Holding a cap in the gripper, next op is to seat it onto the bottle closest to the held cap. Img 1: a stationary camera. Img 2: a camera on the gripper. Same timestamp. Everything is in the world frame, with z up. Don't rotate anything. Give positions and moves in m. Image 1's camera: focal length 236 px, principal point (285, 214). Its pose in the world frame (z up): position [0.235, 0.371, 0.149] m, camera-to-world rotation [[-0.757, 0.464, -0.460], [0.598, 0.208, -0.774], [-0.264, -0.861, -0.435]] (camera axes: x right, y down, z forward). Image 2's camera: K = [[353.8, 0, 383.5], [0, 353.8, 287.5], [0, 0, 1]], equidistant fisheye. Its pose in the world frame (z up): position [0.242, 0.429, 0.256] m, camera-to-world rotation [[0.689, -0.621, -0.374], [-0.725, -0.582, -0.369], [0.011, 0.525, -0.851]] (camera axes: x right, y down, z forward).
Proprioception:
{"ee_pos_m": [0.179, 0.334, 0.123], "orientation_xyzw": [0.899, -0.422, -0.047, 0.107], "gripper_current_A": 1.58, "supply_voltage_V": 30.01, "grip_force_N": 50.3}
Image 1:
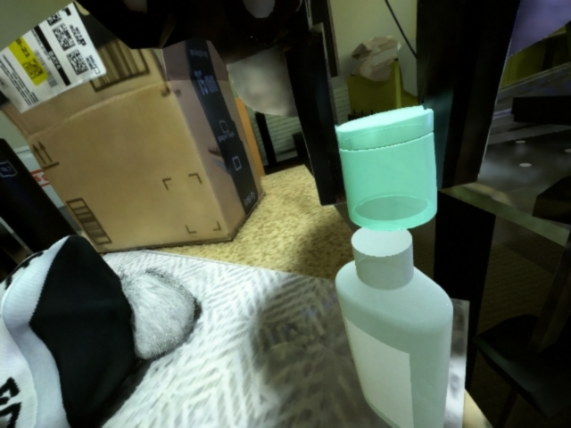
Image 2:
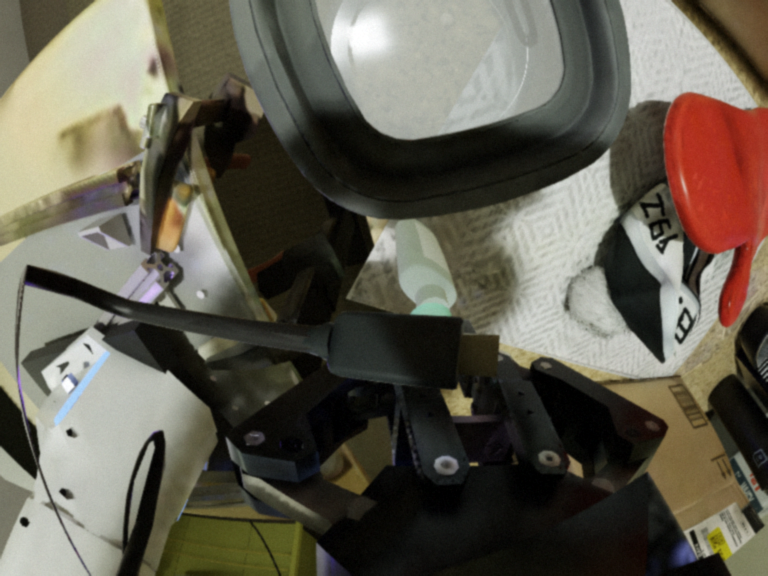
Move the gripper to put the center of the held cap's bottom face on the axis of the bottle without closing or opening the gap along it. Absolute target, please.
[0.180, 0.331, 0.123]

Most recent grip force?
50.3 N

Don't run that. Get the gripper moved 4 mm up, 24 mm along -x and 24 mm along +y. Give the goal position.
[0.155, 0.358, 0.127]
